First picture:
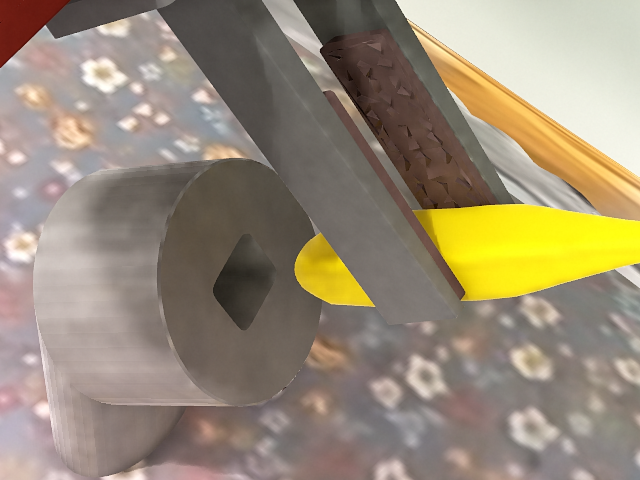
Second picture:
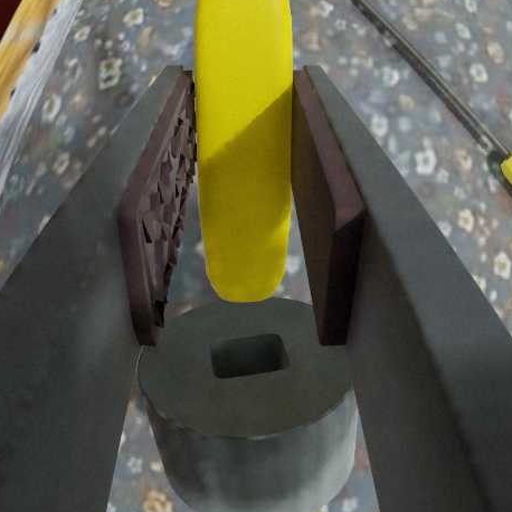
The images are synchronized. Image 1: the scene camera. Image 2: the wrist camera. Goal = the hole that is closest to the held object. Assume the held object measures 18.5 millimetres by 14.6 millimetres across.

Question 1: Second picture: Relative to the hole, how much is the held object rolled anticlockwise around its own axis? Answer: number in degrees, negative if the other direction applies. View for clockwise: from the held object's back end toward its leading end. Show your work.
Across its leading end, its midline runs from [214, 289] to [275, 287]
Matched to the hole, that would run from [215, 291] to [275, 285]
So it's rolled about 6° clockwise
Answer: -6
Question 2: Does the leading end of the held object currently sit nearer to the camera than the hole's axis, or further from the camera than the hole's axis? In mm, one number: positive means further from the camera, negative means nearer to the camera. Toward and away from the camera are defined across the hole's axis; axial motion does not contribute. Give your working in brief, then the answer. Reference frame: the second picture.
The second picture: leading end at [245, 289], hole at [248, 355]
The first picture: leading end at [313, 264], hole at [245, 281]
Let g be the gap along the axis, d the offset away from the second picture's camera, and s the offset to the right in the second picture
s ≈ 0.8 mm
In the second picture it looks 15.4 mm out along the axis: 0.76 g + 0.65 d = 15.4
In the first picture it looks -3.4 mm across the axis (down is positive): 0.75 d + 0.67 s = -3.4
Solving: g = 24.8 mm, d = -5.2 mm
Answer: -5.2
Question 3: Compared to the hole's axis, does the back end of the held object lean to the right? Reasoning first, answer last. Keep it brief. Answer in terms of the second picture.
Leading end at [245, 289]
50 mm back along its center line: [243, 71]
If it were straight, that would be at [226, 68]
The difference has a component of 15.7 px to the right
At about 5.16 px/mm, that's 15.7 / 5.16 = 3.0 mm
Its back end leans asin(3.0 / 50) = 3° that way, so its leading end points to the left
Answer: yes
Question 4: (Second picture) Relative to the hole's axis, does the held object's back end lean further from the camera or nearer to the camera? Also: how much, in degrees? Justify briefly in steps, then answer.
Leading end at [245, 289]
50 mm back along its center line: [243, 71]
If it were straight, that would be at [226, 68]
The difference has a component of 2.2 px nearer to the camera
At about 0.61 px/mm, that's 2.2 / 0.61 = 3.6 mm
Its back end leans asin(3.6 / 50) = 4° that way, so its leading end points further from the camera
Answer: nearer, 4°
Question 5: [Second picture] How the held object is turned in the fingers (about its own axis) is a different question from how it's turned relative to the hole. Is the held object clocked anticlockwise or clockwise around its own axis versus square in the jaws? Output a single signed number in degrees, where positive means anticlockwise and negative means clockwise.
3
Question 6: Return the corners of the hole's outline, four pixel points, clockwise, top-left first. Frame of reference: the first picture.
[245, 228], [279, 272], [244, 335], [209, 291]
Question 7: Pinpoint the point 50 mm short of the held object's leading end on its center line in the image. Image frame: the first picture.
[481, 253]
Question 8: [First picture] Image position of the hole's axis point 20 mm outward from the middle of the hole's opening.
[310, 279]
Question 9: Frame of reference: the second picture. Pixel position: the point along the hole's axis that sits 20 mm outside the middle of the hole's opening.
[242, 293]
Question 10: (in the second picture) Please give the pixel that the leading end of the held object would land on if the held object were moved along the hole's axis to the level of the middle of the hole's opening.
[252, 367]
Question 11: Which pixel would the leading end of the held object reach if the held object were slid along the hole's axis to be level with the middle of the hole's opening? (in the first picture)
[233, 267]
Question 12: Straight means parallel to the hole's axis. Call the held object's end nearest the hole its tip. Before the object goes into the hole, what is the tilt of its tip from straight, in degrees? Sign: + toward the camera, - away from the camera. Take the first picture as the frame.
-5°
